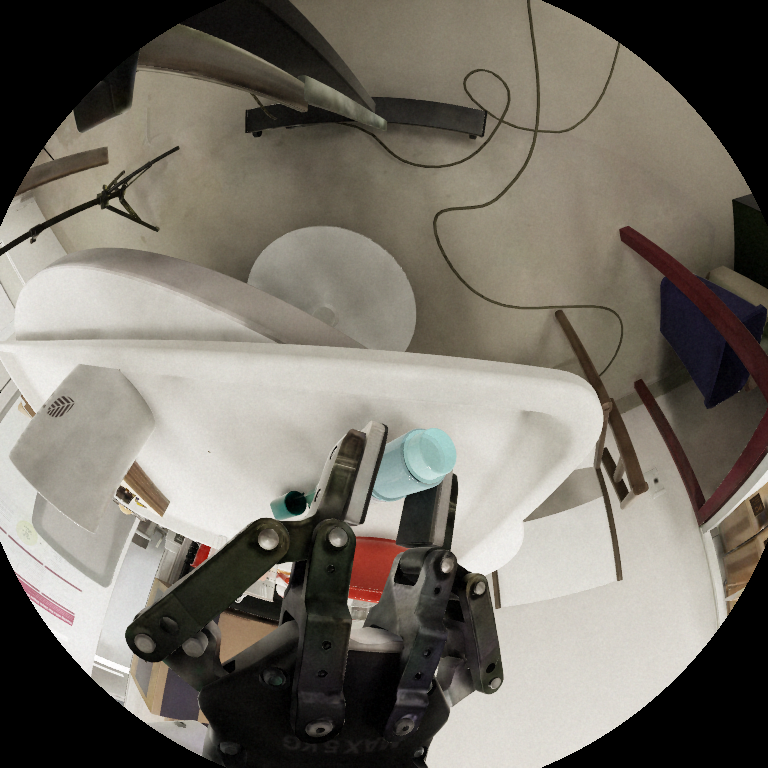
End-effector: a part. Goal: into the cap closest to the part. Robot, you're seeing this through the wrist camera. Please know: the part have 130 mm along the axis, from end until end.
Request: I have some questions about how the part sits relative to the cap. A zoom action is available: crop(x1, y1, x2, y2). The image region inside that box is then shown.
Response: crop(270, 450, 370, 550)
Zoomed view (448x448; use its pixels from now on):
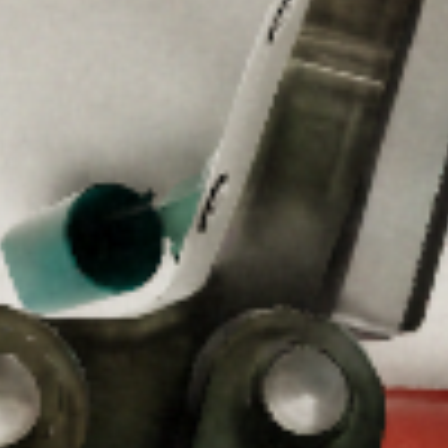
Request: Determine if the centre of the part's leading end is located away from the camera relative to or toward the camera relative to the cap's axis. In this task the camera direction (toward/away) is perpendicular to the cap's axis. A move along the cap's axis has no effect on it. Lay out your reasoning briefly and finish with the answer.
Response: Leading end at (200, 227), cap at (116, 237)
Gap along the axis ≈ 9.9 mm
Pushed straight in, it lands at (170, 239)
Its miss has a component of 49.3 px away from the camera
Scale that way ≈ 5.31 px/mm
Offset = 49.3 / 5.31 = 9.3 mm
=> Away
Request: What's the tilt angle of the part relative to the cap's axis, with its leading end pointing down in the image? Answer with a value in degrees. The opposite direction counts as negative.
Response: 0
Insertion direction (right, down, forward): [-0.67, 0.49, 0.55]
